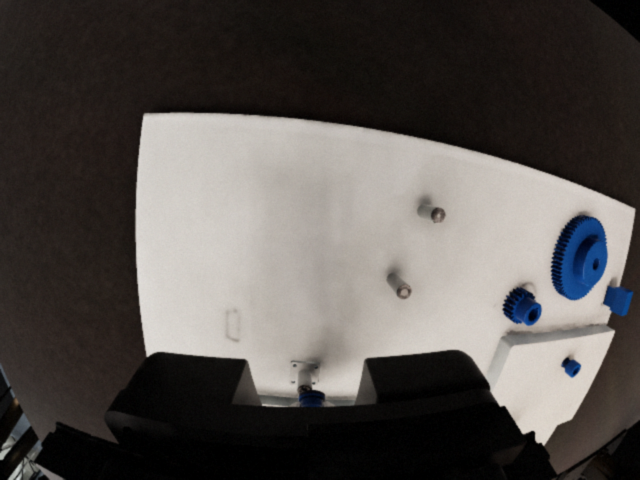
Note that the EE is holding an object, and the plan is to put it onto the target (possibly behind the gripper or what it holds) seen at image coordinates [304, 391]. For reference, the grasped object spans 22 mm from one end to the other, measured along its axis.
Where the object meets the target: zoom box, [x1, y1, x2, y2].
[270, 350, 370, 450]
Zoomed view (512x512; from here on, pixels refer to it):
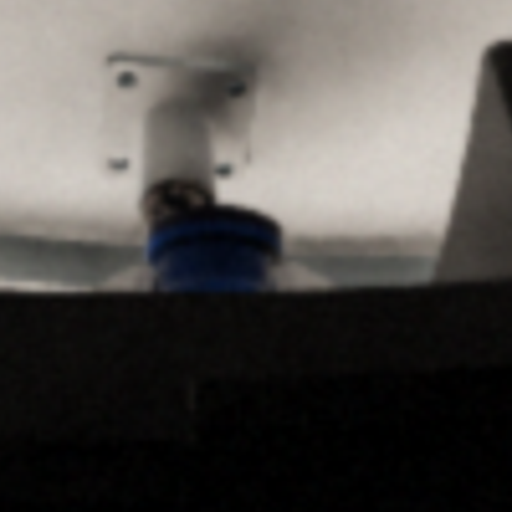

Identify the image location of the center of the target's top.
(178, 210)

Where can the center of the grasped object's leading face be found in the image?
(214, 231)

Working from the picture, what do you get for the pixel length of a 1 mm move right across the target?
9.4

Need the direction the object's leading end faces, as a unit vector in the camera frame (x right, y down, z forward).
[-0.03, -0.57, 0.82]

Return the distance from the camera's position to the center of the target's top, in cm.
17.0 cm

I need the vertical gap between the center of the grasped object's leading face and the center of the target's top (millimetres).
3.6

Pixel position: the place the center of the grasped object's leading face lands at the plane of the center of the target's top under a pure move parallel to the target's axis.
(213, 210)

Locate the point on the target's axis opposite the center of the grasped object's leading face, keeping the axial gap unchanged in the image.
(179, 231)

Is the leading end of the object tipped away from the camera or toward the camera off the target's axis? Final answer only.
toward

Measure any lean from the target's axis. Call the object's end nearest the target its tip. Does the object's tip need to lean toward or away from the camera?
It needs to lean away from the camera.

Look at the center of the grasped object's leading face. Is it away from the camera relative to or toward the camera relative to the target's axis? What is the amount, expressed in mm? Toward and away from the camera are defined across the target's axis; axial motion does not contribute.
0.2 mm away

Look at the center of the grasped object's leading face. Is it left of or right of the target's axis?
right
